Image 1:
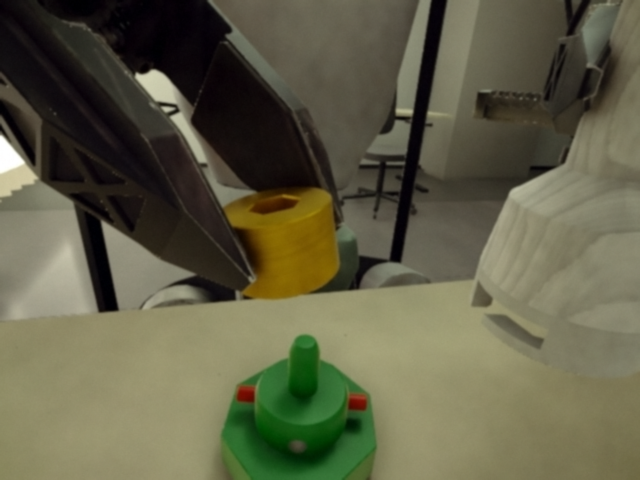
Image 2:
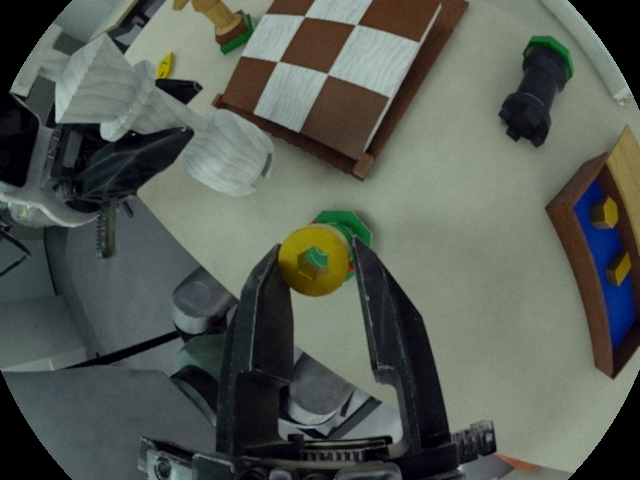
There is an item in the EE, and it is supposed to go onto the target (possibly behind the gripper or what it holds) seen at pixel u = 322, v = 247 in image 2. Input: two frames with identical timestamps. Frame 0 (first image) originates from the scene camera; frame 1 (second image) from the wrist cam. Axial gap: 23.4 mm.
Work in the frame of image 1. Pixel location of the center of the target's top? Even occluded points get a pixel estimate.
(305, 340)

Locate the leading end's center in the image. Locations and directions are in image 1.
(286, 269)

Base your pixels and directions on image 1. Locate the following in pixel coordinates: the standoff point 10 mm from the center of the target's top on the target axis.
(307, 310)

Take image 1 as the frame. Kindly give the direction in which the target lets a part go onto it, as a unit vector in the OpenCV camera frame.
[-0.06, 0.91, 0.40]

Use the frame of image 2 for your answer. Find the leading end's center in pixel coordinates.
(319, 254)

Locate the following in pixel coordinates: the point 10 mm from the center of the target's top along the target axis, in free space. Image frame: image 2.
(316, 247)

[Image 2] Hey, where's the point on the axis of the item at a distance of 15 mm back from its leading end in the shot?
(313, 262)

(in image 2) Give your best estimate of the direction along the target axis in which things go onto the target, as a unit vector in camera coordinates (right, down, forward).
[0.29, 0.00, 0.96]

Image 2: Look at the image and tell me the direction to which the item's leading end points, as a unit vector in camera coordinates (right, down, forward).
[0.14, -0.13, 0.98]

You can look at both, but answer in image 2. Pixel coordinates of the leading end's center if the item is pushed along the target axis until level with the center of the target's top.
(332, 251)

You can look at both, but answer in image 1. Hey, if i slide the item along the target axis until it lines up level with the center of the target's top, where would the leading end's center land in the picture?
(284, 345)

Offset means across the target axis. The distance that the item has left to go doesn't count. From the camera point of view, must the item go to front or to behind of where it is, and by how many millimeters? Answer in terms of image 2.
To behind, 5.1 mm

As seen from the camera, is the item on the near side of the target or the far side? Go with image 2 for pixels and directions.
near

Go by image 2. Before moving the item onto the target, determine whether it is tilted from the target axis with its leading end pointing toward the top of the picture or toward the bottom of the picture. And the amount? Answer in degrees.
Up, 9°

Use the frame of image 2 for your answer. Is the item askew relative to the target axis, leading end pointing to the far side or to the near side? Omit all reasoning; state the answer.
Far side

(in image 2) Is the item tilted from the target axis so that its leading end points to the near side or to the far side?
Far side

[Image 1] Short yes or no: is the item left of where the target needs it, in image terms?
Yes
